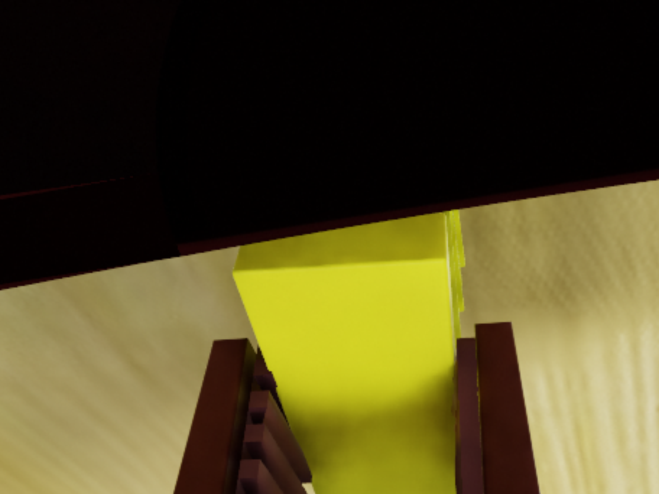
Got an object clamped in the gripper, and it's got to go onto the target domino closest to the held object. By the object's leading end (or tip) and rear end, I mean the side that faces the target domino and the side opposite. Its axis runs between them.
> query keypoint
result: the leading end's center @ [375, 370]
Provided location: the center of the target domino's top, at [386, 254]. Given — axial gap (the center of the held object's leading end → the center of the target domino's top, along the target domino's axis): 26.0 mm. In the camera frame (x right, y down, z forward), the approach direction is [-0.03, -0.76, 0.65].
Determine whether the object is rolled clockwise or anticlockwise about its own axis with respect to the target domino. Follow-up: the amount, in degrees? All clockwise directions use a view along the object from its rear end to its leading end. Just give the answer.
1 degree clockwise
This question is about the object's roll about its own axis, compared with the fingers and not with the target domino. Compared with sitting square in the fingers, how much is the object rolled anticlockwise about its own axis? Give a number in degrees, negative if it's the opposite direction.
-1
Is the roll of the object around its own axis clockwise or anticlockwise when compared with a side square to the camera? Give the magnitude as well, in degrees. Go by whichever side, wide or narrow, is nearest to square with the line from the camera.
11 degrees anticlockwise
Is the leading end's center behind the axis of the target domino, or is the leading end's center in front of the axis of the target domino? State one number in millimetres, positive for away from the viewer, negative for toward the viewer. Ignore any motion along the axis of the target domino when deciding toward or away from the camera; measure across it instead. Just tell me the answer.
-2.7
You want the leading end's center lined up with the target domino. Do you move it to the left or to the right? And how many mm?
1.7 mm right
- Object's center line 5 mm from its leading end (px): [372, 402]
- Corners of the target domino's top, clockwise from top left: [280, 123], [441, 102], [463, 349], [347, 361]
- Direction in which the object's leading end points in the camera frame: [0.03, -0.75, 0.66]
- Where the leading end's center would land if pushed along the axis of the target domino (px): [375, 239]
